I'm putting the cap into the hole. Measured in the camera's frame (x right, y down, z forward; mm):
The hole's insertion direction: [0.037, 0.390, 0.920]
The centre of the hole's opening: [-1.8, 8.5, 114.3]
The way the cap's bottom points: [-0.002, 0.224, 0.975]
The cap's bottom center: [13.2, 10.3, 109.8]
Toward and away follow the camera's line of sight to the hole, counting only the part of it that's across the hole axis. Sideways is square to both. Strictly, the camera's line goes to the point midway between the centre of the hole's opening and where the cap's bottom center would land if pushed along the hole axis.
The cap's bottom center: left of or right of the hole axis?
right
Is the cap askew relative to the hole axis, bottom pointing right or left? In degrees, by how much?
3° left
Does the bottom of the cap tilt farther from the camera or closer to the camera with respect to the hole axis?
farther
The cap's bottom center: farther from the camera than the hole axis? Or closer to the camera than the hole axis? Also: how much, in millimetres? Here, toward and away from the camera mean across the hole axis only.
2.7 mm closer
